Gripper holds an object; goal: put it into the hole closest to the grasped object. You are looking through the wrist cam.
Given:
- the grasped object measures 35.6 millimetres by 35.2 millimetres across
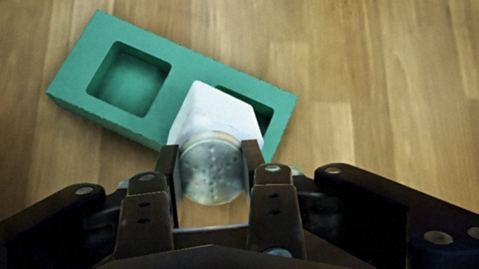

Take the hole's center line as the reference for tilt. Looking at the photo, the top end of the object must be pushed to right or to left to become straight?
left
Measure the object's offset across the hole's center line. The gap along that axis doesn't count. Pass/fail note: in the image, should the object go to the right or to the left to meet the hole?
To the right
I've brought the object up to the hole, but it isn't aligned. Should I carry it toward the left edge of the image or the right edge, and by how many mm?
The right edge, 12.7 mm
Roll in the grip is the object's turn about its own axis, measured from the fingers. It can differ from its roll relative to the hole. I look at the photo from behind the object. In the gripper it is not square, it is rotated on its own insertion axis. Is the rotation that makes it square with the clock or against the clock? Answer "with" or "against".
against
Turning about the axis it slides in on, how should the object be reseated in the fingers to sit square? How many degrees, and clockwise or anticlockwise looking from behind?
30 degrees anticlockwise
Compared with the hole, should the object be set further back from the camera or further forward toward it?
Further back
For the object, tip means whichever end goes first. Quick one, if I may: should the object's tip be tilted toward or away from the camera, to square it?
Toward
